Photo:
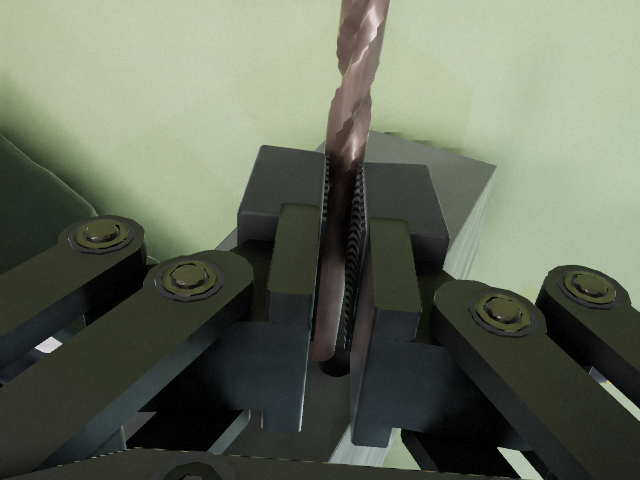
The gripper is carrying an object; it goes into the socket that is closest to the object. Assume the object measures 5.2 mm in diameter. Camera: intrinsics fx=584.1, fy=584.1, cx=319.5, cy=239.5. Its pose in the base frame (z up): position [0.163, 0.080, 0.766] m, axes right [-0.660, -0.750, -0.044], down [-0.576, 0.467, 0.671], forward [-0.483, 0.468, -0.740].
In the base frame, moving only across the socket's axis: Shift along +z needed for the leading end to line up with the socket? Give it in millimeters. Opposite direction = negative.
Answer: 1
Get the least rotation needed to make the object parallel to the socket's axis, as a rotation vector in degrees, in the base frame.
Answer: [-5, -6, 5]
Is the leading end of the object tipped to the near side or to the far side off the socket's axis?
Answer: Near side
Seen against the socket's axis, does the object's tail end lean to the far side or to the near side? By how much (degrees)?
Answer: 8 deg to the far side
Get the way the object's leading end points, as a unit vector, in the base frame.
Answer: [-0.68, 0.72, 0.14]
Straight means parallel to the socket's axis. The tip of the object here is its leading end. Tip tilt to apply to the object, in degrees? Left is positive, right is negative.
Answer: -6°
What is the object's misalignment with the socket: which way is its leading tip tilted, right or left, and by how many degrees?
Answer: Left, 6 degrees
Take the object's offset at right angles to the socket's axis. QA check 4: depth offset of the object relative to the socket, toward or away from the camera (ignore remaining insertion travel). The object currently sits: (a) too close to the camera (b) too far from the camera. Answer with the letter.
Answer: b
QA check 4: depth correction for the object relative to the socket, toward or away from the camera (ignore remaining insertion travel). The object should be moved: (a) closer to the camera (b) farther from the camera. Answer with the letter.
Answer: a
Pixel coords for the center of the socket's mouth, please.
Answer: (336, 361)
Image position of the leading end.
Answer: (318, 349)
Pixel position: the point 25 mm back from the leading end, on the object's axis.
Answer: (336, 217)
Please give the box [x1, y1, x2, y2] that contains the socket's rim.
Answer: [317, 346, 355, 377]
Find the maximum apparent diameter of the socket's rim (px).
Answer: 38
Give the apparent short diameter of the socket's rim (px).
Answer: 31
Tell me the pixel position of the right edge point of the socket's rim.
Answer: (355, 361)
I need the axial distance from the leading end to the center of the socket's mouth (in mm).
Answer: 2
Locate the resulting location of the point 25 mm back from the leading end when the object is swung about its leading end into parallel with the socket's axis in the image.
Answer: (317, 231)
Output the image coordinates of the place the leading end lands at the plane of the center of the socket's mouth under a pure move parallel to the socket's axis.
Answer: (318, 356)
